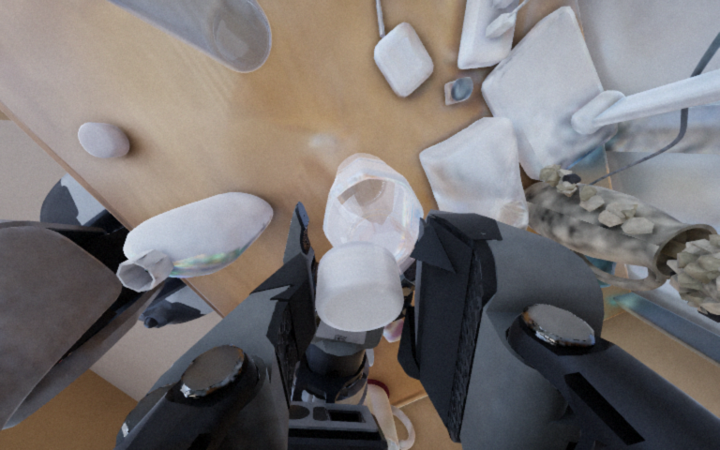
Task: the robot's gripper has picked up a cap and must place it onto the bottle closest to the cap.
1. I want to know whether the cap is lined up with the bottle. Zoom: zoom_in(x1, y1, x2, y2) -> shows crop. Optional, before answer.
zoom_in(260, 160, 440, 340)
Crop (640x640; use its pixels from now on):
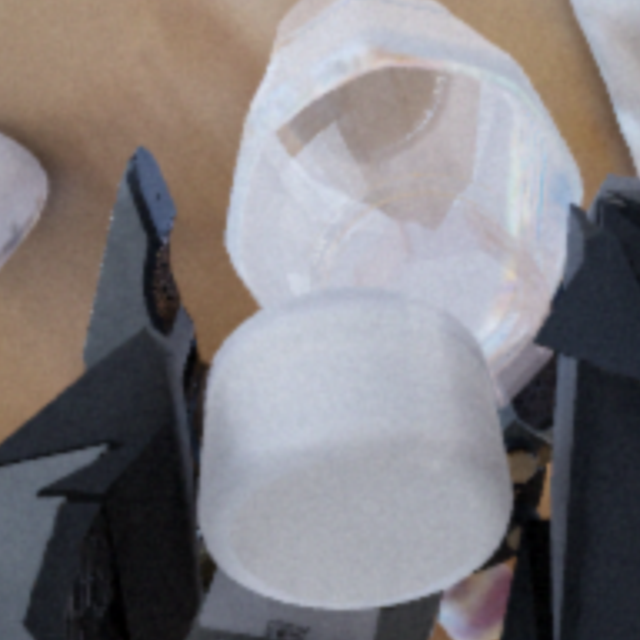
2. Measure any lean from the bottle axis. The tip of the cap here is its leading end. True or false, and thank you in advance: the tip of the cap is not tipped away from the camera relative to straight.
True
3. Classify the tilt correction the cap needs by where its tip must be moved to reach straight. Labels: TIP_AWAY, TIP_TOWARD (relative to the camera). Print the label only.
TIP_AWAY
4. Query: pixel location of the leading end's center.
(348, 389)
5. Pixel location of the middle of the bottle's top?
(457, 333)
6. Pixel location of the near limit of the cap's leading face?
(319, 286)
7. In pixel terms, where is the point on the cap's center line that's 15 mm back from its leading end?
(356, 512)
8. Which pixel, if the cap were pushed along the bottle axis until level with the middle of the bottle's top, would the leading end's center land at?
(345, 341)
